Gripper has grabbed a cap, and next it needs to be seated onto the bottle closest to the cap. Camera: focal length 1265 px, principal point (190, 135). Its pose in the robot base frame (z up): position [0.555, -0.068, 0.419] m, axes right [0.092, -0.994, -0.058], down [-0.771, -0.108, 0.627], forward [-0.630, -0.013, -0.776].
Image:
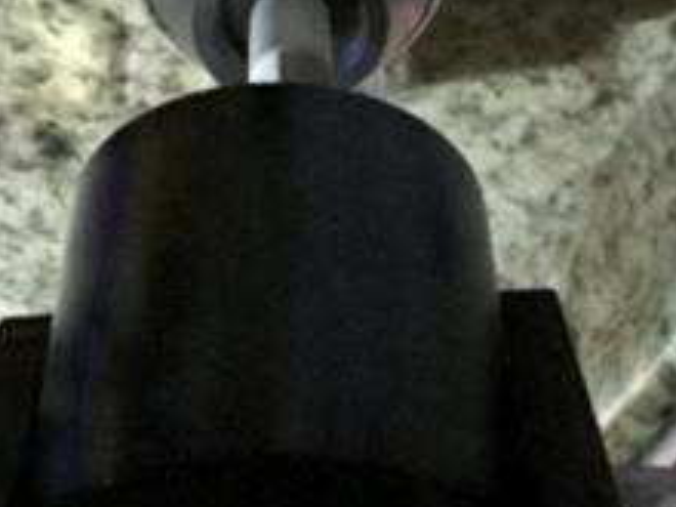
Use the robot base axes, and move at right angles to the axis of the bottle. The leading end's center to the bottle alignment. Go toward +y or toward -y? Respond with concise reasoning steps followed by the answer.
Move to the right ≈ 1.9 mm, along [0.14, -0.99, 0.00]
Move further from the camera ≈ 0.3 mm, along [-0.99, -0.14, 0.00]
y: 1.9 × -0.99 + 0.3 × -0.14 = -1.9 mm
=> -y
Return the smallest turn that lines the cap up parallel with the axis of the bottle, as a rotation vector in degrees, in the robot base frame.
[-1, 7, 0]
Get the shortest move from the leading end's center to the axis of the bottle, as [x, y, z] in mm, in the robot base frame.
[0.0, -1.9, 0.0]
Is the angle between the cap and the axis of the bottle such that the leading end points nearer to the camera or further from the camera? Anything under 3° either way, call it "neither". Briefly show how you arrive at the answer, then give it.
If it were straight, the cap would be seen about 43° from end-on
It's seen about 50° from end-on
Its rear end leans 50 - 43 = 7° further from the camera, so its leading end points nearer to the camera
=> nearer
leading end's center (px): (275, 231)
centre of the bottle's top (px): (289, 84)
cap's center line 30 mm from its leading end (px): (275, 445)
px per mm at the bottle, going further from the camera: 5.6
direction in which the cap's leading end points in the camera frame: [0.05, -0.71, 0.70]
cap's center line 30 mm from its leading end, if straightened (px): (273, 426)
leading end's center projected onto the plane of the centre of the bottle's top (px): (276, 82)
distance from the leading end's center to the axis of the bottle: 1.9 mm
